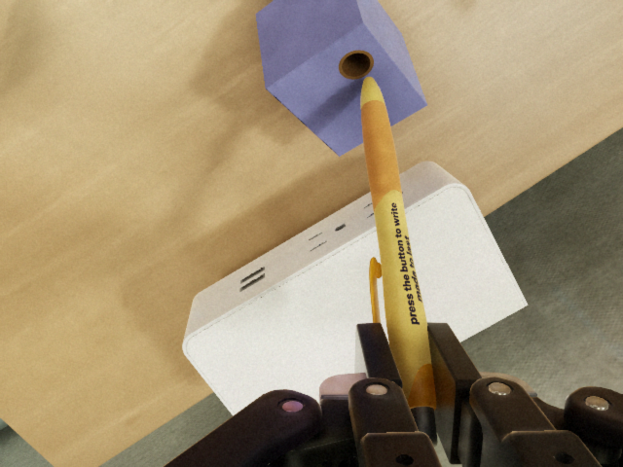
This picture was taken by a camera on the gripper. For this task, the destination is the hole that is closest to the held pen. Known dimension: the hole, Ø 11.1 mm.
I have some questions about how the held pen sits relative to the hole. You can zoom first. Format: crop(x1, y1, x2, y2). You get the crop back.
crop(300, 40, 420, 160)
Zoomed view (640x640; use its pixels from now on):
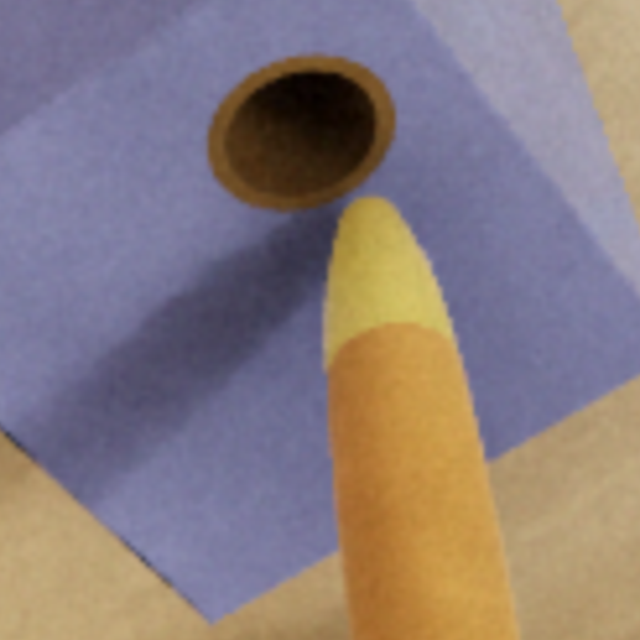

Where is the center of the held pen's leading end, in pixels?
[368, 216]

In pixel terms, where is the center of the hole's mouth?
[301, 134]

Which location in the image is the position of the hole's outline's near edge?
[284, 75]

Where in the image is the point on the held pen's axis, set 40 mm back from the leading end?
[431, 627]

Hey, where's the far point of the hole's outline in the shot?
[317, 192]

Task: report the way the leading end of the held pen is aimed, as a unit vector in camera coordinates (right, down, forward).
[-0.05, -0.82, 0.57]

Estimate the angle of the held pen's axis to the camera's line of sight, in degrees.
41°

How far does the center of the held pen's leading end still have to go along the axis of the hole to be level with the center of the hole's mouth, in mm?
3.1 mm

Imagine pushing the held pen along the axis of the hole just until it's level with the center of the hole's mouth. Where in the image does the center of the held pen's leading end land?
[360, 188]

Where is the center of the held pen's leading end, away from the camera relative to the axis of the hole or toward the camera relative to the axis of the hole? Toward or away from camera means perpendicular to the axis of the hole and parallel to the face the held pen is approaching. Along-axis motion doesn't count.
away

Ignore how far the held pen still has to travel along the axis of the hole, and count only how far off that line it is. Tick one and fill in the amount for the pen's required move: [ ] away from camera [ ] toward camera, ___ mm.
Toward camera, 6.4 mm

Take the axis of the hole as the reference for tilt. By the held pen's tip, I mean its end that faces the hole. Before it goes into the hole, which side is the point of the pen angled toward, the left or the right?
It's angled toward the right.
